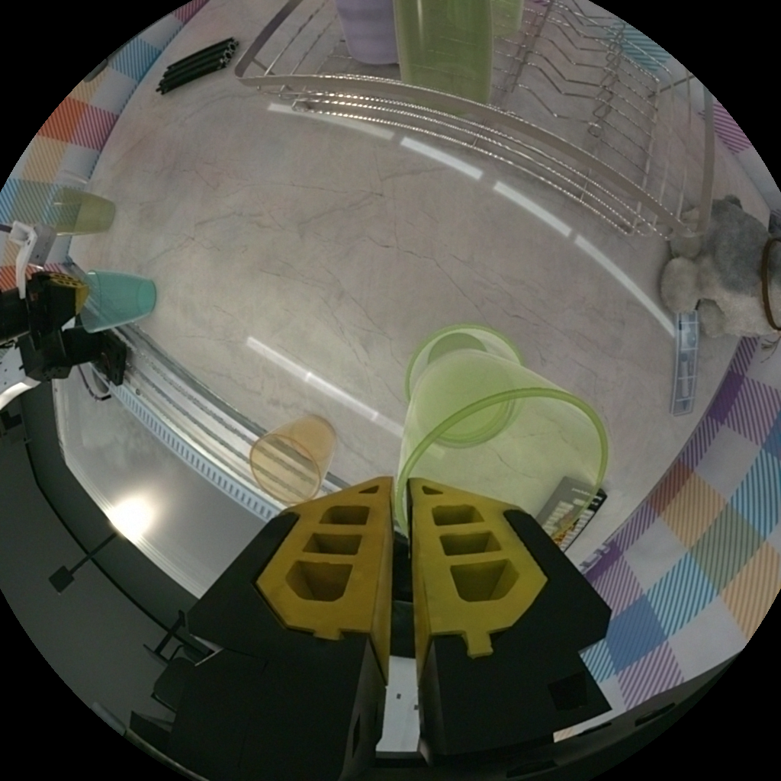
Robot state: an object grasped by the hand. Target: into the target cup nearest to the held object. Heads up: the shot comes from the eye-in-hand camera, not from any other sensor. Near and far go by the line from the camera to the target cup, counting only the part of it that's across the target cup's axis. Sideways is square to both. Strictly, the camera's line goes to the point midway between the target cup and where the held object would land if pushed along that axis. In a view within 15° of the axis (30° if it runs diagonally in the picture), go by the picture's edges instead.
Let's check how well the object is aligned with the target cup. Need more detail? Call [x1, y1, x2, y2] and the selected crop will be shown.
[300, 230, 600, 530]
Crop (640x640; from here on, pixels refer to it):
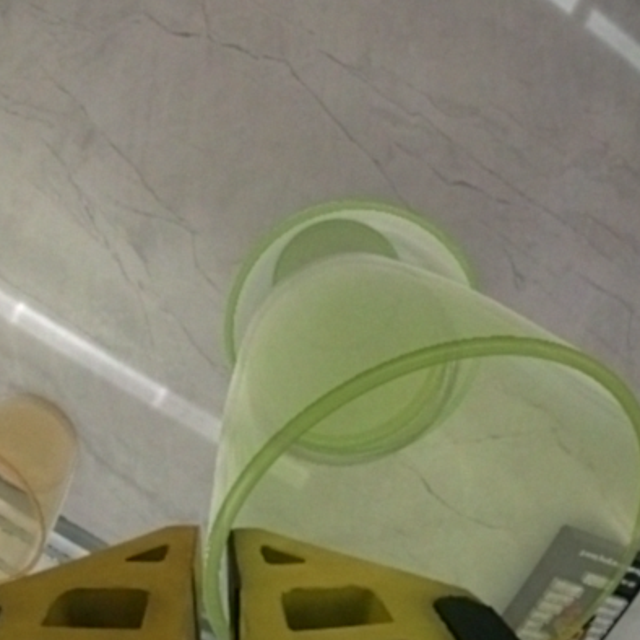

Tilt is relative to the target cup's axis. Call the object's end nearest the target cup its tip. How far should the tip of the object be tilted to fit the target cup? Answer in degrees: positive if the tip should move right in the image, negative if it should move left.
+5°

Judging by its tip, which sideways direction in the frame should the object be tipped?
Right
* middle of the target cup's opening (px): [357, 337]
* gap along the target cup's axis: 37 mm

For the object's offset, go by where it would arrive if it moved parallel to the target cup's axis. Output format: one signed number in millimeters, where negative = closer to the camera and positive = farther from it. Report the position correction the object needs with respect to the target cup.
7
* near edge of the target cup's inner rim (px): [317, 215]
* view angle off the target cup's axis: 16 deg
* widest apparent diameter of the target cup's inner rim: 248 px
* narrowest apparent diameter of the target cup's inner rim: 239 px
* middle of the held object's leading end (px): [346, 354]
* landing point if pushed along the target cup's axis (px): [336, 319]
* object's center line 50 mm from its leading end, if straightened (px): [367, 436]
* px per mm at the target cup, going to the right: 3.2
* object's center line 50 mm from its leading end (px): [401, 464]
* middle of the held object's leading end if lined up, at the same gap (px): [371, 375]
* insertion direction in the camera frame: [0.15, -0.27, 0.95]

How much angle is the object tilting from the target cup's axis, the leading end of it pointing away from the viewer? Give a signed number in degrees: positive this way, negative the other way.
-9

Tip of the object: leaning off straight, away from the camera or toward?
Toward
